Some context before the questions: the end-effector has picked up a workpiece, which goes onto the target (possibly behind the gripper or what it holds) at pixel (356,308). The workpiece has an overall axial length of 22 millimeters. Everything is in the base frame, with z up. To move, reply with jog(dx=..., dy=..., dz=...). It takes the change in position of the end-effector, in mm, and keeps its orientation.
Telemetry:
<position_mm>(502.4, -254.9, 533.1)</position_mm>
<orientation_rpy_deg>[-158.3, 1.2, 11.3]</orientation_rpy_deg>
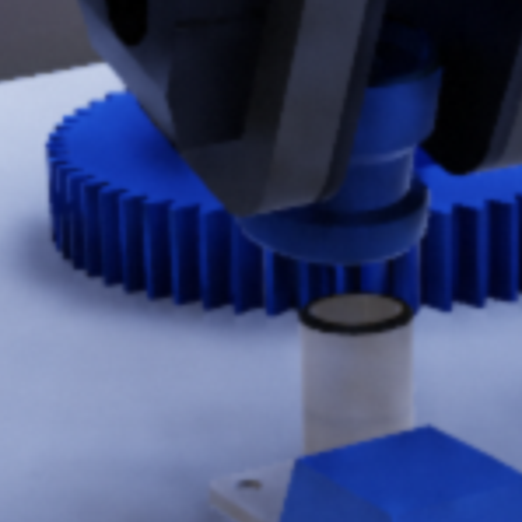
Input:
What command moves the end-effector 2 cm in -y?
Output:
jog(dx=0.0, dy=-20.0, dz=0.0)
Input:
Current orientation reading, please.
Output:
[-158.3, 1.2, 11.3]
